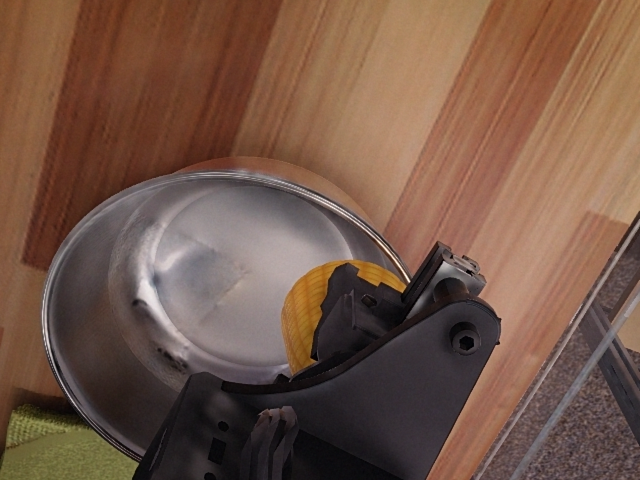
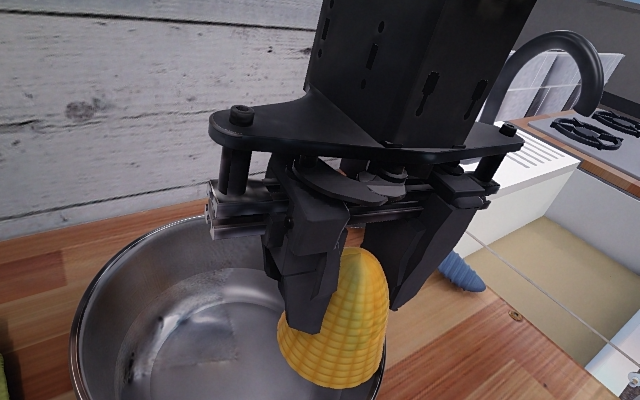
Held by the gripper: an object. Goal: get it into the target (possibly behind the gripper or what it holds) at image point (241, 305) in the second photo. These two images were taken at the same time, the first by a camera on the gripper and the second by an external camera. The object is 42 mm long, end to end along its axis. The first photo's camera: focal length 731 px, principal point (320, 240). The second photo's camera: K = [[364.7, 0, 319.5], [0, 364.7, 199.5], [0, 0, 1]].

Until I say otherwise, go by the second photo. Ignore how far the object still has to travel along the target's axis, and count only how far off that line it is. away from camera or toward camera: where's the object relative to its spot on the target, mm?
toward camera, 7 mm
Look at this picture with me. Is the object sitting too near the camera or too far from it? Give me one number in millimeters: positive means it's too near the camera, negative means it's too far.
+7 mm
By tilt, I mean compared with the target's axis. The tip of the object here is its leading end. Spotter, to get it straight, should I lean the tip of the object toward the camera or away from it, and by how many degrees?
Away from the camera, 4°
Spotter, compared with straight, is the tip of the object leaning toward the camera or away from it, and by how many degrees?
Toward the camera, 4°
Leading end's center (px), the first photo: (349, 323)
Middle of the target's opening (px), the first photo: (234, 349)
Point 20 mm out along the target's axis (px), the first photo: (222, 389)
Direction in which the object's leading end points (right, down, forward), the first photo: [0.05, -0.34, 0.94]
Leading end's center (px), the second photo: (330, 336)
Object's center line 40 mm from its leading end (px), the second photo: (359, 258)
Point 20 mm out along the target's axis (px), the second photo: (244, 270)
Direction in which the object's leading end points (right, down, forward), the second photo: [-0.23, 0.83, 0.51]
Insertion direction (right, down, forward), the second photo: [-0.18, 0.80, 0.58]
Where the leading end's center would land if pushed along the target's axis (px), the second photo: (329, 339)
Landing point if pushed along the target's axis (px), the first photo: (349, 321)
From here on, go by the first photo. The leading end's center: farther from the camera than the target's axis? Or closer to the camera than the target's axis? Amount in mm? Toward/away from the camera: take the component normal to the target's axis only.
Closer, 17 mm
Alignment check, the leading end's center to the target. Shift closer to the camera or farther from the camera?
Farther
